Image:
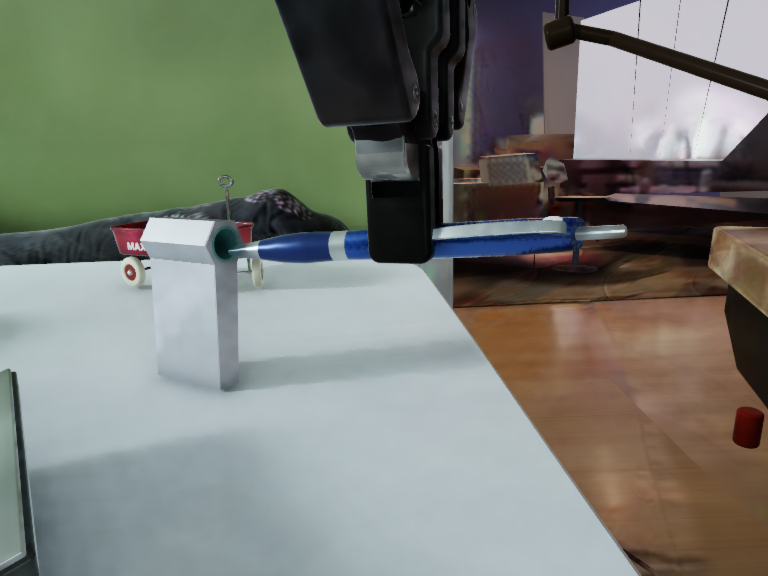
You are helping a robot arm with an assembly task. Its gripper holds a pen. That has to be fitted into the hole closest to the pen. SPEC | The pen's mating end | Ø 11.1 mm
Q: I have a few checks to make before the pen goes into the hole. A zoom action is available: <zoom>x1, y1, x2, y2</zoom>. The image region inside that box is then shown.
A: <zoom>160, 180, 310, 330</zoom>
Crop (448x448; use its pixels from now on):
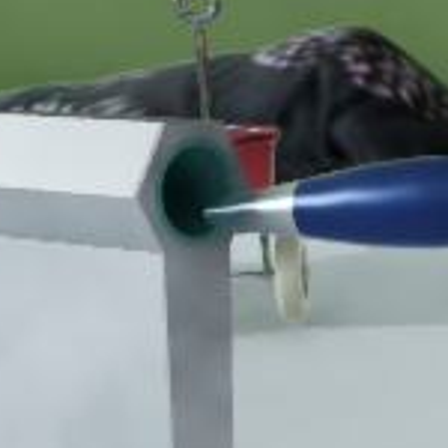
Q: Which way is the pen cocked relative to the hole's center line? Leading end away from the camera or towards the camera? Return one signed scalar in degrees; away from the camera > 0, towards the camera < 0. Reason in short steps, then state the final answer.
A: Leading end at (210, 214)
20 mm back along its center line: (343, 207)
If it were straight, that would be at (330, 225)
The difference has a component of 13.1 px away from the camera
At about 5.21 px/mm, that's 13.1 / 5.21 = 2.5 mm
Its back end leans asin(2.5 / 20) = 7° that way, so its leading end points towards the camera
Final answer: -7
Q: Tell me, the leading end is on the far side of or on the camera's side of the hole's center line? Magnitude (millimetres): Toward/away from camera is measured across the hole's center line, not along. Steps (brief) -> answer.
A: Leading end at (210, 214), hole at (196, 191)
Gap along the axis ≈ 0.5 mm
Pushed straight in, it lands at (207, 214)
Its miss has a component of 12.8 px away from the camera
Scale that way ≈ 5.6 px/mm
Offset = 12.8 / 5.6 = 2.3 mm
Final answer: far side, 2.3 mm
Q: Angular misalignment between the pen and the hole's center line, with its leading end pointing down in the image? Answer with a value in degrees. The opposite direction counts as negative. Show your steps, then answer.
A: Leading end at (210, 214)
20 mm back along its center line: (343, 207)
If it were straight, that would be at (330, 225)
The difference has a component of 18.8 px up in the image
At about 8.0 px/mm, that's 18.8 / 8.0 = 2.4 mm
Its back end leans asin(2.4 / 20) = 7° that way, so its leading end points down in the image
Final answer: 7
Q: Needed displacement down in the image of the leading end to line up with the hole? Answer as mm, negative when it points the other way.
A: -2.7
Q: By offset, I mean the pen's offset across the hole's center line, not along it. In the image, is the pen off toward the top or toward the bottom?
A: Bottom
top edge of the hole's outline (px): (199, 145)
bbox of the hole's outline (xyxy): [161, 145, 229, 238]
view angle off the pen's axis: 54 degrees
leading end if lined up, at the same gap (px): (199, 192)
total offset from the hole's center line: 3.6 mm
